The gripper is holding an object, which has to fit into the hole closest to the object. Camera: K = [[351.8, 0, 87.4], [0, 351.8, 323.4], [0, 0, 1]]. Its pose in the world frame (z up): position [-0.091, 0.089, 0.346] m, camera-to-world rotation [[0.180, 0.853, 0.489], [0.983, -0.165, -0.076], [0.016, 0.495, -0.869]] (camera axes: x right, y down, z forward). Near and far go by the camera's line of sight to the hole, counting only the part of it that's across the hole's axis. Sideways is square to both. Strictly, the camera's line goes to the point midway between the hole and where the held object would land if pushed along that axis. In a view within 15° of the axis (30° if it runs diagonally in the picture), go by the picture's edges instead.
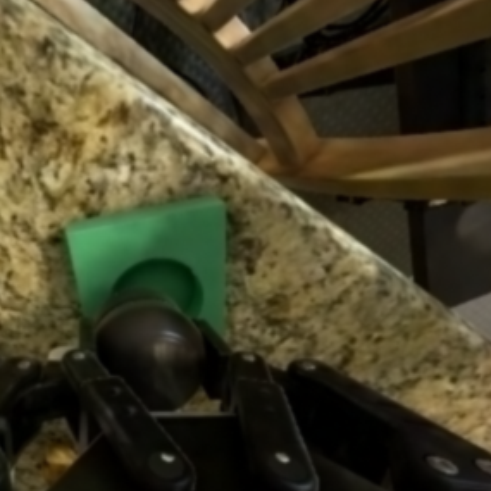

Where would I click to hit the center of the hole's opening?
(155, 303)
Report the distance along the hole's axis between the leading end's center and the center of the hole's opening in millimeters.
20.7 mm
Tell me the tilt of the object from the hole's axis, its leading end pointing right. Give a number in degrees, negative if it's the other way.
-1
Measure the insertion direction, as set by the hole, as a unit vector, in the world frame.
[0.00, 0.00, -1.00]
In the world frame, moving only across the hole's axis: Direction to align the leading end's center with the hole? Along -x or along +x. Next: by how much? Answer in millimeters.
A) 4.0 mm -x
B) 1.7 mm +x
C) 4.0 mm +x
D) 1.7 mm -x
D
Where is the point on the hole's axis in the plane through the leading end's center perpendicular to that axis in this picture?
(163, 322)
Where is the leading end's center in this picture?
(136, 329)
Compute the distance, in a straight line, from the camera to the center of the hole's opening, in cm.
20.1 cm
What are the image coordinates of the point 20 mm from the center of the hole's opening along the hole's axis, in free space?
(162, 321)
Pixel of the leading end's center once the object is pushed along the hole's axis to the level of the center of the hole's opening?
(131, 310)
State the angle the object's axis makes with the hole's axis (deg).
1°
